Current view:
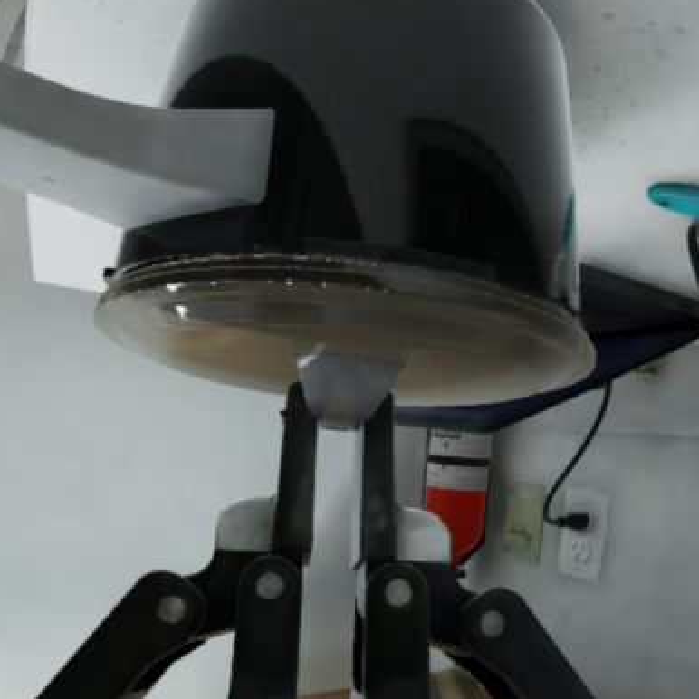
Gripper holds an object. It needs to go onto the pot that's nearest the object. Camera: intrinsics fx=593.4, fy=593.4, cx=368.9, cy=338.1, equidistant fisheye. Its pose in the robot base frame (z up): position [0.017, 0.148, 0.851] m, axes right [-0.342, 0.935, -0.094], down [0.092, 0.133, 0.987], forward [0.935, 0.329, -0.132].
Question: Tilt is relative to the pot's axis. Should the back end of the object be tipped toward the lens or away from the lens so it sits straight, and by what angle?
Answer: Away from the lens, 6°

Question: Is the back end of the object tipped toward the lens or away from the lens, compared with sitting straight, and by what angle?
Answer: Toward the lens, 6°
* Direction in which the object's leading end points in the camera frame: [0.08, -0.97, 0.23]
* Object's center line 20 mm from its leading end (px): (335, 428)

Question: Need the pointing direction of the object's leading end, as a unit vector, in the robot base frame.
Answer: [0.10, 0.02, -0.99]
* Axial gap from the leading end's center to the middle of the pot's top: 7.2 mm

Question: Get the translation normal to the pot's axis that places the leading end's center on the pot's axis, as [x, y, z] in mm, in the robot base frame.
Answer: [8.3, 2.1, 0.0]

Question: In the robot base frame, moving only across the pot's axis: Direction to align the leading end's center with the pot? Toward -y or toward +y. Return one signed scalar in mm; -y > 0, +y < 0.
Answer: -2.1
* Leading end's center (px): (343, 342)

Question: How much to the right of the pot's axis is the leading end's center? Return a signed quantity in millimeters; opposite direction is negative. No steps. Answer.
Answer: 0.4

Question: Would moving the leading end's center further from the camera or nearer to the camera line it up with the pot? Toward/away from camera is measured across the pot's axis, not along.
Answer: Further
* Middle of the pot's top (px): (344, 317)
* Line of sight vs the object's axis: 77°

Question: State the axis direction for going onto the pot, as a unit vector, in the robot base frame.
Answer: [0.00, 0.00, -1.00]
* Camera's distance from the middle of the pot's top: 14.7 cm
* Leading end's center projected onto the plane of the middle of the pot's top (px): (346, 311)
